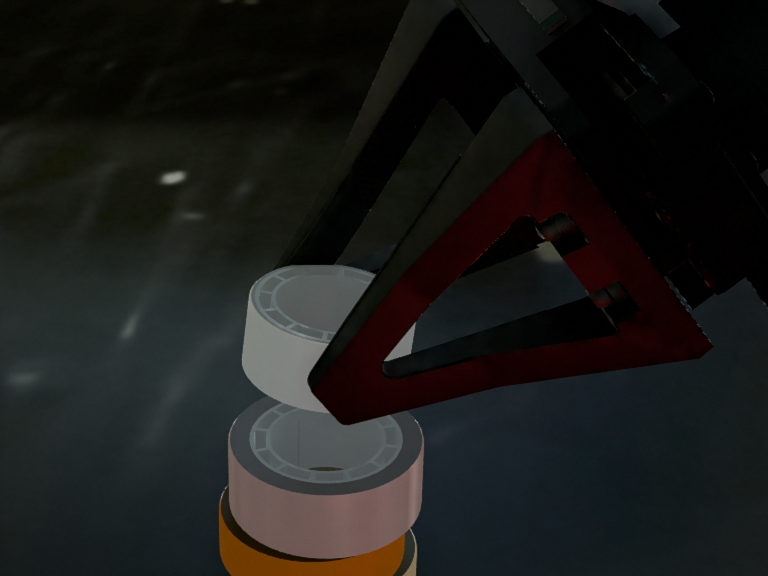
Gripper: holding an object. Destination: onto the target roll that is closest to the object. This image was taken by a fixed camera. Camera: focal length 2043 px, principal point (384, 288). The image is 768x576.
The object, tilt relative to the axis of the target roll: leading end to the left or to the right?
Left
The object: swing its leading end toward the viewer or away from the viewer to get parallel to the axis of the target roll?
Away
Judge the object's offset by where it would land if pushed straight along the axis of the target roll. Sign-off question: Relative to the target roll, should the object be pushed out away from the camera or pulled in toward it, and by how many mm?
In toward the camera, 3 mm
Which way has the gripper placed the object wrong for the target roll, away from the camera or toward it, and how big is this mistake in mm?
Away from the camera, 3 mm.
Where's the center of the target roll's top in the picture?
(326, 437)
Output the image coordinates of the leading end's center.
(324, 369)
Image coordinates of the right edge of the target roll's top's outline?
(424, 438)
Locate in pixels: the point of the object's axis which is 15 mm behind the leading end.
(332, 310)
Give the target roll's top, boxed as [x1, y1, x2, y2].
[228, 383, 424, 496]
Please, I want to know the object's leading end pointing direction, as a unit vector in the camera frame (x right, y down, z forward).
[-0.13, 0.87, 0.47]
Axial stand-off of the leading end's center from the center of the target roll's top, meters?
0.016 m
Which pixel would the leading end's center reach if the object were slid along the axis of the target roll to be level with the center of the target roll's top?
(323, 429)
